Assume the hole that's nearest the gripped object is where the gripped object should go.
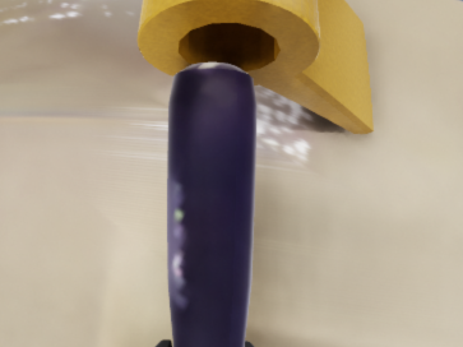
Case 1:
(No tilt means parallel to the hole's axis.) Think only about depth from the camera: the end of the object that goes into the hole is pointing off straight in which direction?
Toward the camera

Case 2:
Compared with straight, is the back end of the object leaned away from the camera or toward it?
Away from the camera

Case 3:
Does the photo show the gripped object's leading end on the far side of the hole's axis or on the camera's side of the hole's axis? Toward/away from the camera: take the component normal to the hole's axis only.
Far side

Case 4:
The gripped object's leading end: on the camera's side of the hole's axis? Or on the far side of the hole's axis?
Far side

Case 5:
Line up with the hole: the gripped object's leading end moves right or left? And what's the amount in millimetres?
Right, 3.5 mm

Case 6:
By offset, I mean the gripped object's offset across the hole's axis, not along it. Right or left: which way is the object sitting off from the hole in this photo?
left
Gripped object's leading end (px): (213, 68)
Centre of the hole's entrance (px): (228, 50)
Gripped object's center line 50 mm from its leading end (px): (207, 261)
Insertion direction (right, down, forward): [0.03, -1.00, 0.02]
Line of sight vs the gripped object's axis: 76 deg
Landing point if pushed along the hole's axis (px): (214, 61)
